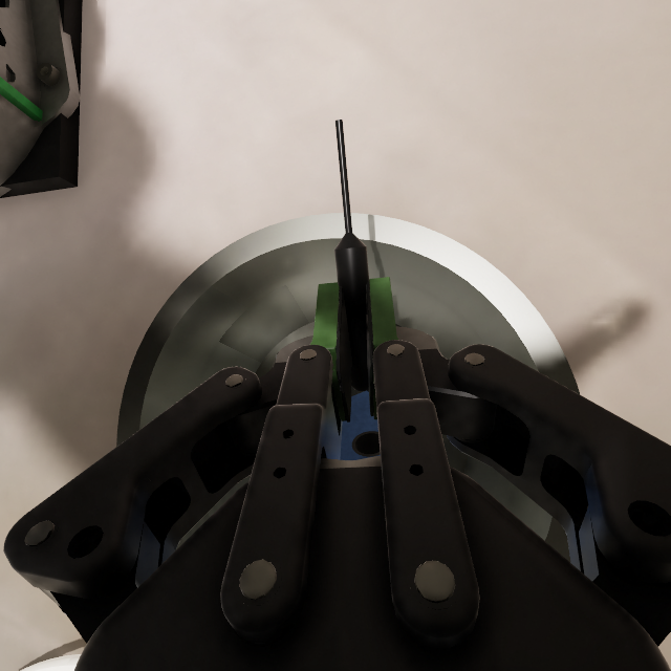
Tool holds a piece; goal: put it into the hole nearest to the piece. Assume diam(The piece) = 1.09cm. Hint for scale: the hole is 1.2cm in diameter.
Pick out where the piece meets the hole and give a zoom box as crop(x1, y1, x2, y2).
crop(240, 280, 480, 520)
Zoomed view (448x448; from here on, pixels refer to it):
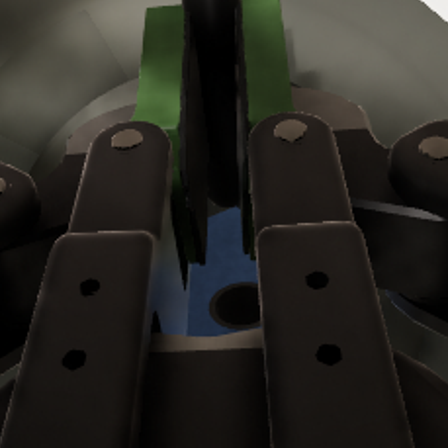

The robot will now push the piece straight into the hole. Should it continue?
No. Swing the piece's tail end 2° left and 15° towards the camera, pivoting on its leading end. Then guide it straight in.

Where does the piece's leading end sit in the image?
[229, 202]

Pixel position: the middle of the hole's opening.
[243, 305]

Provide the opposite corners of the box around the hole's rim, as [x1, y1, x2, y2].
[214, 285, 272, 325]

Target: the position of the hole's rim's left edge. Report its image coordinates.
[214, 308]

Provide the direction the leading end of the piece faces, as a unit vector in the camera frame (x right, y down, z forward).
[0.10, 0.97, 0.20]

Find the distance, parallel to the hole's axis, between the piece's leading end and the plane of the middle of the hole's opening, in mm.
26.2 mm

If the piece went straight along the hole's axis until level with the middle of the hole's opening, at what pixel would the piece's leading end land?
[243, 306]

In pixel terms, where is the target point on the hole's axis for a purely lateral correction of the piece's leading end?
[229, 201]
